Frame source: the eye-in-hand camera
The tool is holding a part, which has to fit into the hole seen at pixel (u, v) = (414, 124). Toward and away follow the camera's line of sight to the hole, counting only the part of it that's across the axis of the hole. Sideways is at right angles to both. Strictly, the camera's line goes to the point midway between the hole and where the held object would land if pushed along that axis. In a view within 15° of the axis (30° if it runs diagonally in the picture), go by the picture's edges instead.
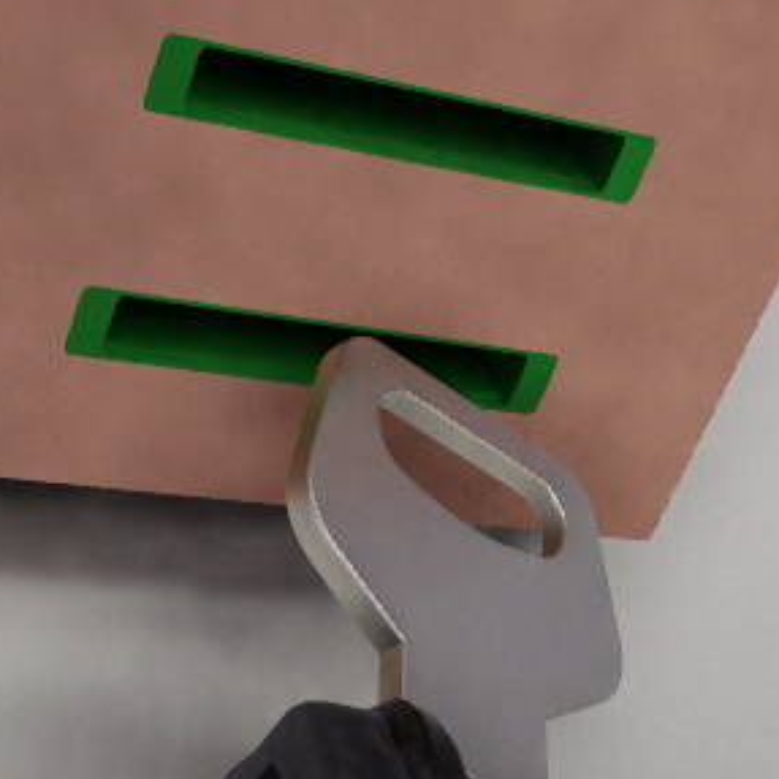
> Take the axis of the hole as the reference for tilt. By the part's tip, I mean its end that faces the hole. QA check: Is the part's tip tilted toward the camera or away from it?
The tip is tilted 4.9° toward the camera.

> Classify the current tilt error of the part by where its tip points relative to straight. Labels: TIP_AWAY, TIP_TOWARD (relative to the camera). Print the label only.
TIP_TOWARD

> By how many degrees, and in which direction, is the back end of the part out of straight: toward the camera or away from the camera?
4.9°, away from the camera

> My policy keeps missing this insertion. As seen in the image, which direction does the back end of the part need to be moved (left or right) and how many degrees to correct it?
Right, 20.1 degrees

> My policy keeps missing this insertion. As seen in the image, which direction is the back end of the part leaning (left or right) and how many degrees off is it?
Left, 20.1 degrees

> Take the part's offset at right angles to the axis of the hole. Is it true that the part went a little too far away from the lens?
Yes

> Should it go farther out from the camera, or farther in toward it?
Farther in toward the camera, 14.4 mm.

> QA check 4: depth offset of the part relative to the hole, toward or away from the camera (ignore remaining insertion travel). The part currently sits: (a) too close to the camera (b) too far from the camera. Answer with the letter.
b

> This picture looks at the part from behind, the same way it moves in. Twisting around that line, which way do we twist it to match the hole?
Counterclockwise.
